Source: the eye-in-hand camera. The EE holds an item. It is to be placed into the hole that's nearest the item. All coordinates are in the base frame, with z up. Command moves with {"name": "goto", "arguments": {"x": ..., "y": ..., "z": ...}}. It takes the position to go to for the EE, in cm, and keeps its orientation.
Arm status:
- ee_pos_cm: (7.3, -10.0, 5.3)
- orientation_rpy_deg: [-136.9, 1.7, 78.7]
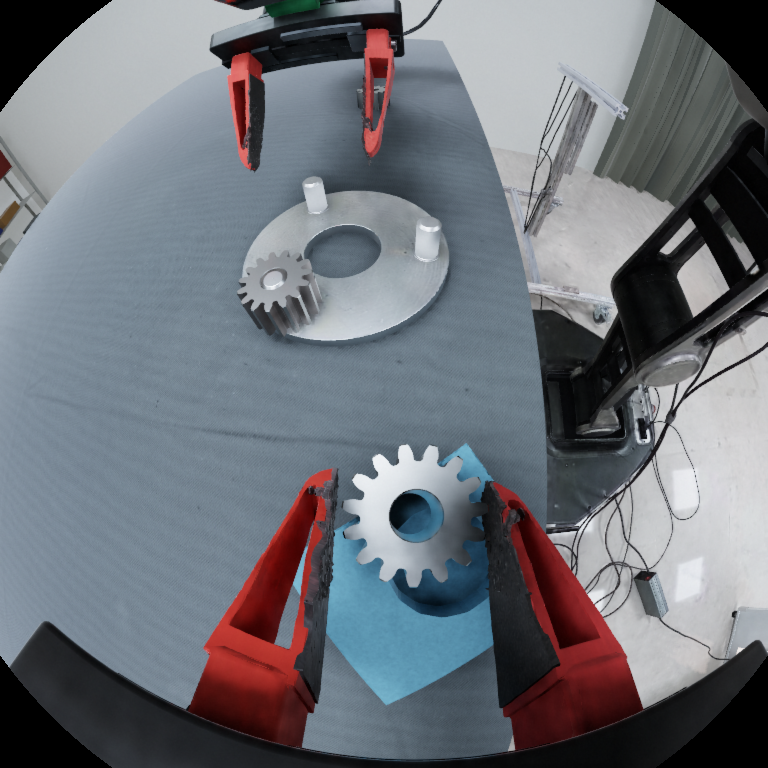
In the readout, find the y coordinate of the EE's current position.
-10.0 cm
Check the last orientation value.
[-136.9, 1.7, 78.7]
